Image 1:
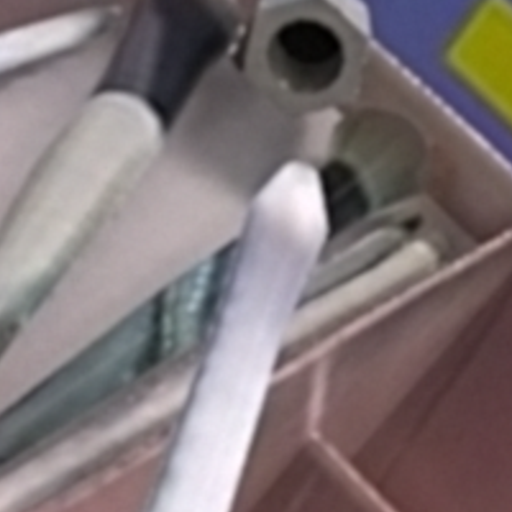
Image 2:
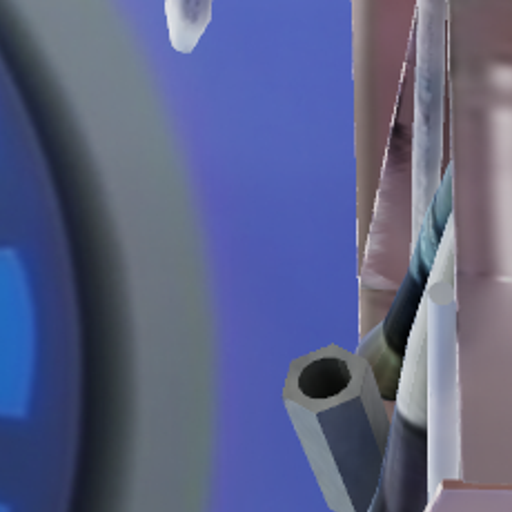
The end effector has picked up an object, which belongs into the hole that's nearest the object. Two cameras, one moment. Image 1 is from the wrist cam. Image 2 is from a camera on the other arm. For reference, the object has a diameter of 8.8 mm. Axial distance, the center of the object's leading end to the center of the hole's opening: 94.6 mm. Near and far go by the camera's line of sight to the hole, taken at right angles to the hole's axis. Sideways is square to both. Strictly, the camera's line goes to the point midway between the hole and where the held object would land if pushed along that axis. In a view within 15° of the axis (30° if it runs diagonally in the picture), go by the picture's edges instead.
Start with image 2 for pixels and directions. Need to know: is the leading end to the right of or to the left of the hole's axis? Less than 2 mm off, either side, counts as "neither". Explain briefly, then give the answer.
Leading end at (181, 47), hole at (324, 377)
Gap along the axis ≈ 94.6 mm
Pushed straight in, it lands at (312, 377)
Its miss has a component of 11.7 px to the left
Scale that way ≈ 3.88 px/mm
Offset = 11.7 / 3.88 = 3.0 mm
Answer: Left
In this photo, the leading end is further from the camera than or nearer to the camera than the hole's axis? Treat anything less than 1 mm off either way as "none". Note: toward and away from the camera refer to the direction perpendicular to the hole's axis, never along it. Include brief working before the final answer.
Leading end at (181, 47), hole at (324, 377)
Gap along the axis ≈ 94.6 mm
Pushed straight in, it lands at (312, 377)
Its miss has a component of 4.6 px further from the camera
Scale that way ≈ 2.8 px/mm
Offset = 4.6 / 2.8 = 1.6 mm
Answer: Further
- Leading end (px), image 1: (300, 175)
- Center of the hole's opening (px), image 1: (305, 56)
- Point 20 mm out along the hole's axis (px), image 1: (301, 75)
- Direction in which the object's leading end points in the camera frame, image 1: [0.31, -0.82, 0.48]
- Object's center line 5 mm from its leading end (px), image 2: (185, 23)
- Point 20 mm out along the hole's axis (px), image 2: (303, 321)
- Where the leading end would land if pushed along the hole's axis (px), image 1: (319, 43)
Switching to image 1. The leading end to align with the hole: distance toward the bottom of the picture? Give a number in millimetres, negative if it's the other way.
2.6
